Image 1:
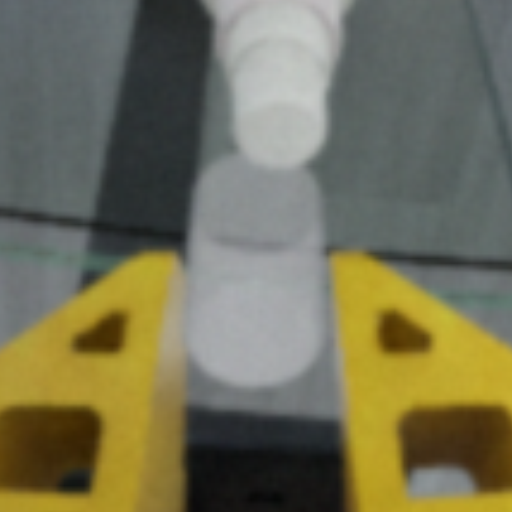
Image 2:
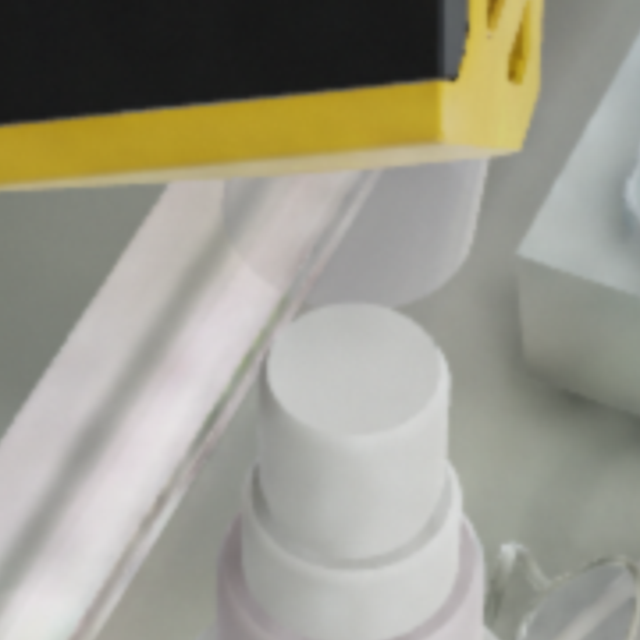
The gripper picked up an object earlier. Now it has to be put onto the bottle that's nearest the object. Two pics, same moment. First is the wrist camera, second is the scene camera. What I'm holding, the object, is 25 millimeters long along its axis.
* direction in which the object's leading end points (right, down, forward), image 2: [-0.05, 0.56, 0.83]
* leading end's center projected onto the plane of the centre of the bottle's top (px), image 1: (259, 144)
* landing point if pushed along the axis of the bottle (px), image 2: (344, 332)

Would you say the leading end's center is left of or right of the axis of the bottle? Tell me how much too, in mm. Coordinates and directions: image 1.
left, 3 mm

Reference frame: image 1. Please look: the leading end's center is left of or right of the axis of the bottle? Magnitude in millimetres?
left, 3 mm
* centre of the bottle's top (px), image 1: (279, 135)
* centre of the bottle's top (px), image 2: (354, 367)
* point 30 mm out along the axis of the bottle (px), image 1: (277, 302)
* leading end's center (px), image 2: (348, 212)

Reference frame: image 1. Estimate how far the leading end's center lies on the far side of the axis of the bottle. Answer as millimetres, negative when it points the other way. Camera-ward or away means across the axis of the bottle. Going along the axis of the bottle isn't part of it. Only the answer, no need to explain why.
2

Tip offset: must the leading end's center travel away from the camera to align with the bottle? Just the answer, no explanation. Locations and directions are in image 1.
no
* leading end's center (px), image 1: (257, 204)

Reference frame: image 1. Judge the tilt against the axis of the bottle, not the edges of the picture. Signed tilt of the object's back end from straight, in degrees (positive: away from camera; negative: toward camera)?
-5.8°

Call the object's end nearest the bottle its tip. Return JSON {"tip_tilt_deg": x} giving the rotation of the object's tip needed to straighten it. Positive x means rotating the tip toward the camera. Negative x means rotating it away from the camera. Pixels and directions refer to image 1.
{"tip_tilt_deg": 5.8}

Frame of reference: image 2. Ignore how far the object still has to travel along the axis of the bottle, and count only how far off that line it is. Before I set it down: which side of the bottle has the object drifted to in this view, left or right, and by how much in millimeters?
Left, 1 millimeter
